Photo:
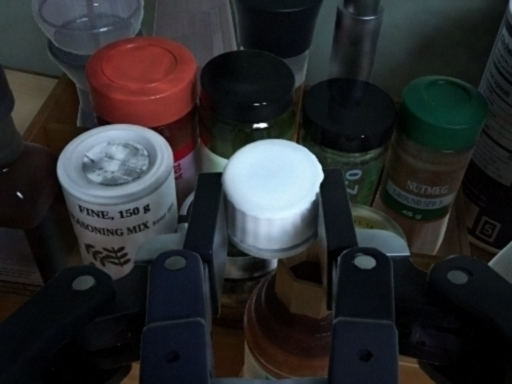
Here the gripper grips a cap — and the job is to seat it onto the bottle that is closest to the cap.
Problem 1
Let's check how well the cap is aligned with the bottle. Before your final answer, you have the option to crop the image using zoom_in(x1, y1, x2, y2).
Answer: zoom_in(160, 94, 450, 384)
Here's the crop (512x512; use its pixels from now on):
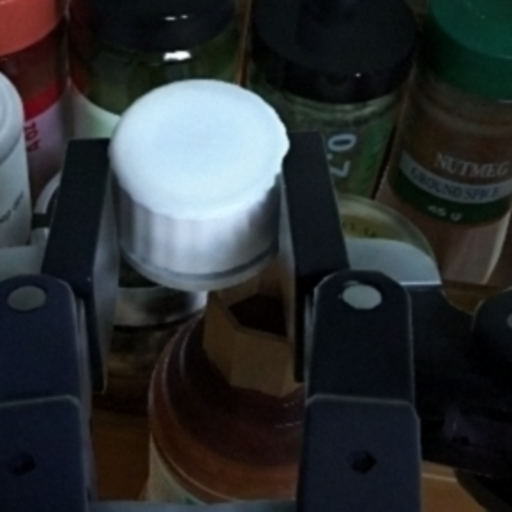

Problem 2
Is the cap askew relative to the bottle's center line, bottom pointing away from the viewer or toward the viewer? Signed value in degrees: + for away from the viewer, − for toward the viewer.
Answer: +7

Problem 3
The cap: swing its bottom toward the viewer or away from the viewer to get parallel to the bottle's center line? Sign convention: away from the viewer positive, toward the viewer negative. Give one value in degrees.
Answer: -7
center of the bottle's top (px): (276, 286)
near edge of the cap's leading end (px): (189, 292)
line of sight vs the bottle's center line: 39°
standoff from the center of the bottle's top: 16.5 mm
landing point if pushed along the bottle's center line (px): (195, 276)
